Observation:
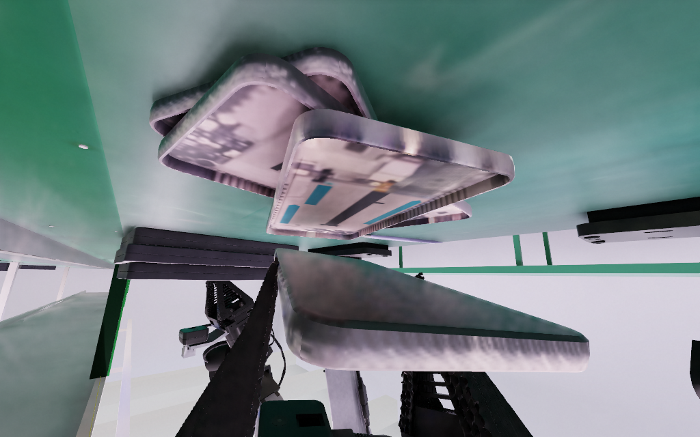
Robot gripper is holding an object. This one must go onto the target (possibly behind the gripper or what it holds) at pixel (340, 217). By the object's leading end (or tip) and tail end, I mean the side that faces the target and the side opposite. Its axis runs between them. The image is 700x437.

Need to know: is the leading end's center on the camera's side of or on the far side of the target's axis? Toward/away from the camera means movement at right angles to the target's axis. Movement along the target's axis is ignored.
Camera's side
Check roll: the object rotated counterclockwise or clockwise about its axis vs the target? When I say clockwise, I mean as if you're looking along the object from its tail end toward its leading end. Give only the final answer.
Counterclockwise
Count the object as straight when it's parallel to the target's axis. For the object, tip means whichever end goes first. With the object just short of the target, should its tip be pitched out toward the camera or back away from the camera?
Back away from the camera
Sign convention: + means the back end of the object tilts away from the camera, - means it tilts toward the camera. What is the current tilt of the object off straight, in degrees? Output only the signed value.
+8
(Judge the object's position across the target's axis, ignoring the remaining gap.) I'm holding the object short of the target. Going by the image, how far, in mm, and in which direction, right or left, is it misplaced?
9 mm, right
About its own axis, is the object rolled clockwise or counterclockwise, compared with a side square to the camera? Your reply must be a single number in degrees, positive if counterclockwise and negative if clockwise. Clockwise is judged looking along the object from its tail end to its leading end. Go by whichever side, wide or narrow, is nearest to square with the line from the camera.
-20
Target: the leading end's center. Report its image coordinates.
(354, 269)
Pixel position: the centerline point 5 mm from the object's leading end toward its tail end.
(353, 278)
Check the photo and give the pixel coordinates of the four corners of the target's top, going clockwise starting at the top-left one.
(296, 126), (530, 177), (350, 240), (264, 234)
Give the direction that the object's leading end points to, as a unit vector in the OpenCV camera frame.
[0.16, -0.98, 0.09]
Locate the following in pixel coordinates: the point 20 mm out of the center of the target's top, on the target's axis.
(339, 252)
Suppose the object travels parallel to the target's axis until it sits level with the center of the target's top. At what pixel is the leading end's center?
(355, 213)
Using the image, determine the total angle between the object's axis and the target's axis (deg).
11 degrees
